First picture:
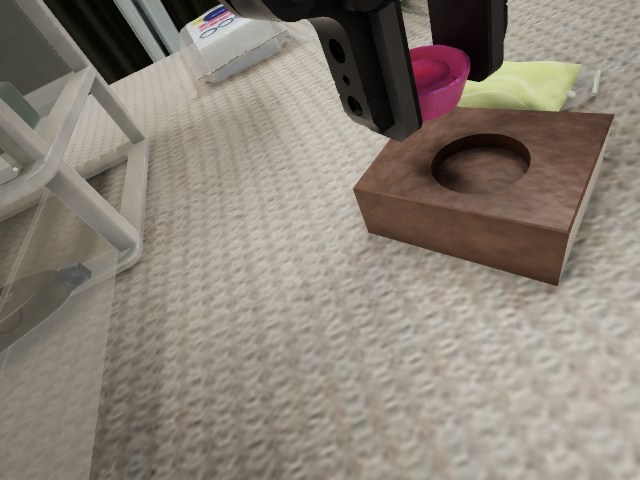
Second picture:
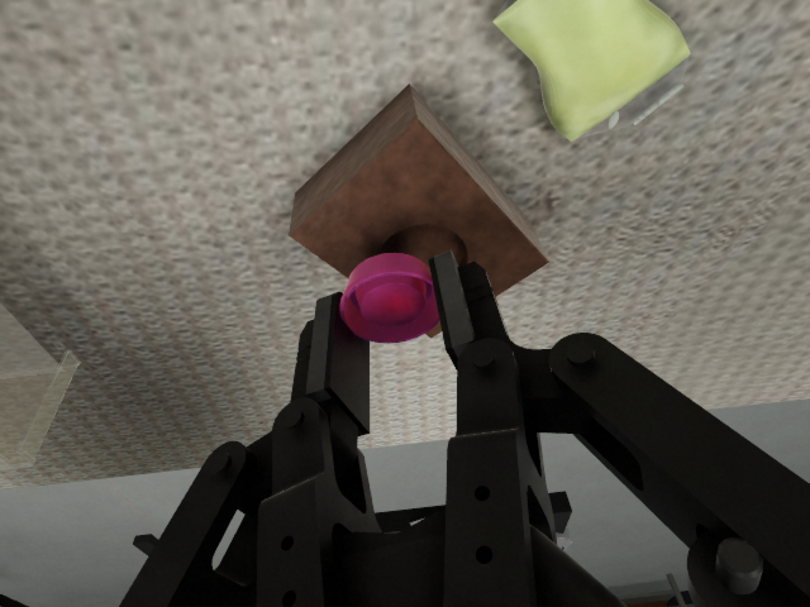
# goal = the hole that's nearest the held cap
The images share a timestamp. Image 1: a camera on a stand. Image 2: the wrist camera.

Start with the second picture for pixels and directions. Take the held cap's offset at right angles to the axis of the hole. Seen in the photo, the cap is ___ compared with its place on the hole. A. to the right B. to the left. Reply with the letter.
B

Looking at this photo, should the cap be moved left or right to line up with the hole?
It should be moved right.

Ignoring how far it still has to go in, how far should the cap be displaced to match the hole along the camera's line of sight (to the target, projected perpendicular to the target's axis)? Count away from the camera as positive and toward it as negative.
+13.9 mm

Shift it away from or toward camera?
Away

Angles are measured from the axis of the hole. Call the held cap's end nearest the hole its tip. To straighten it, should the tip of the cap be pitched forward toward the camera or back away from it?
The tip should be pitched back away from the camera.

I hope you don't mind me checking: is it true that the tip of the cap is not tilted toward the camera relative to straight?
No

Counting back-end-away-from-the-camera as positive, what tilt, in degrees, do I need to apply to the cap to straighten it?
-4 degrees
